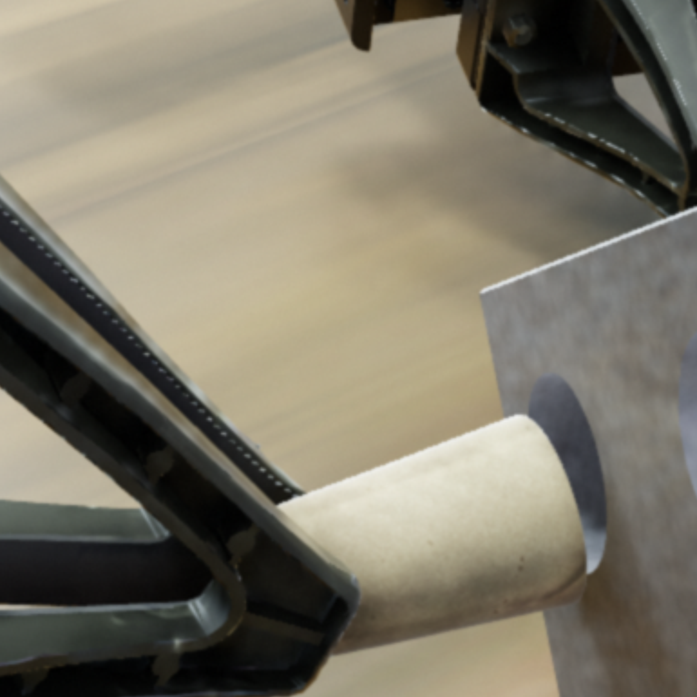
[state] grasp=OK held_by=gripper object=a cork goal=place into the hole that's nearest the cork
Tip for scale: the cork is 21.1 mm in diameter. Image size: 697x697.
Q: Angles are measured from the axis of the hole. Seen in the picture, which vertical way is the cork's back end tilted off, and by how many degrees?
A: Down, 5°
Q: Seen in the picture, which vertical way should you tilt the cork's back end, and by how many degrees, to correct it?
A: Up, 5°
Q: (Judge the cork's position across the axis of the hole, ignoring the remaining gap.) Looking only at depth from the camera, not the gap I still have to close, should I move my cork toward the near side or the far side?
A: Toward the far side.
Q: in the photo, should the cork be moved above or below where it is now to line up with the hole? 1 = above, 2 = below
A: 1
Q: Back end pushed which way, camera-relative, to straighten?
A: Toward the camera.
